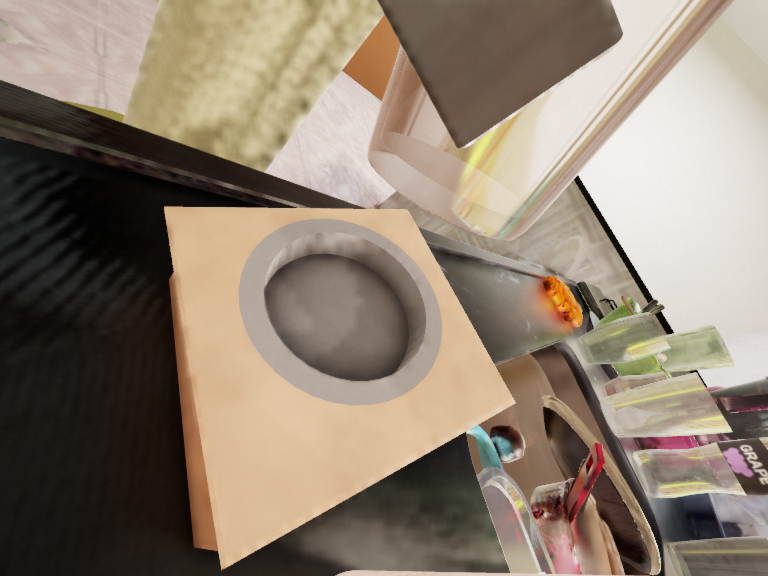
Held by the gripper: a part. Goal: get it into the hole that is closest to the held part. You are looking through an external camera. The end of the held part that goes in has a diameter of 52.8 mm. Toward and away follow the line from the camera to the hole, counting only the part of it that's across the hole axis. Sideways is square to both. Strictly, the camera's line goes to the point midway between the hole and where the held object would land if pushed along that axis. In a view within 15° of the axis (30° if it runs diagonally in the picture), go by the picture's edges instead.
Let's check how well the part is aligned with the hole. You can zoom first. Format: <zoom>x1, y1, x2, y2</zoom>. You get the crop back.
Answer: <zoom>140, 40, 580, 480</zoom>
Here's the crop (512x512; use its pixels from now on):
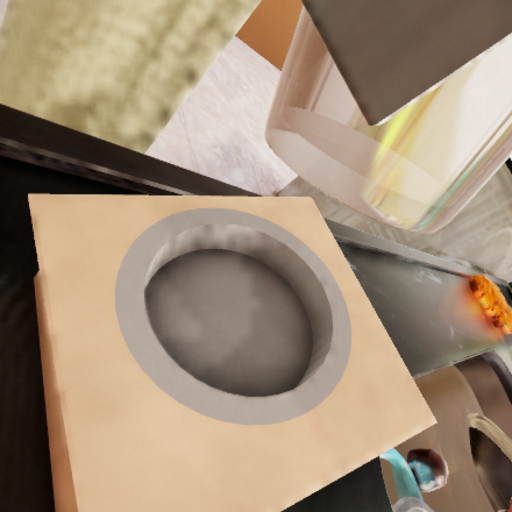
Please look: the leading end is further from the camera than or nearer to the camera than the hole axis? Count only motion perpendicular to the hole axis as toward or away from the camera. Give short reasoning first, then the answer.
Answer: Leading end at (353, 178), hole at (248, 299)
Gap along the axis ≈ 33.7 mm
Pushed straight in, it lands at (296, 255)
Its miss has a component of 62.8 px further from the camera
Scale that way ≈ 2.42 px/mm
Offset = 62.8 / 2.42 = 26.0 mm
=> further
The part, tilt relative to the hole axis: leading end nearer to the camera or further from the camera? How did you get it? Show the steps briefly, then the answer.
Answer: If it were straight, the part would be seen about 62° from end-on
It's seen about 76° from end-on
Its rear end leans 76 - 62 = 14° further from the camera, so its leading end points nearer to the camera
=> nearer
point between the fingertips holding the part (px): (466, 108)
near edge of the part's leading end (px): (333, 203)
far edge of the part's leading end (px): (366, 162)
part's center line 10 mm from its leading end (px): (374, 141)
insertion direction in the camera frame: [-0.41, 0.53, 0.74]
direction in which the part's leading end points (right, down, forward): [-0.40, 0.73, 0.55]
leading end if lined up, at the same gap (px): (302, 218)
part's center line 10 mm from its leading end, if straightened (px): (377, 146)
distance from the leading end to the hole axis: 26.3 mm
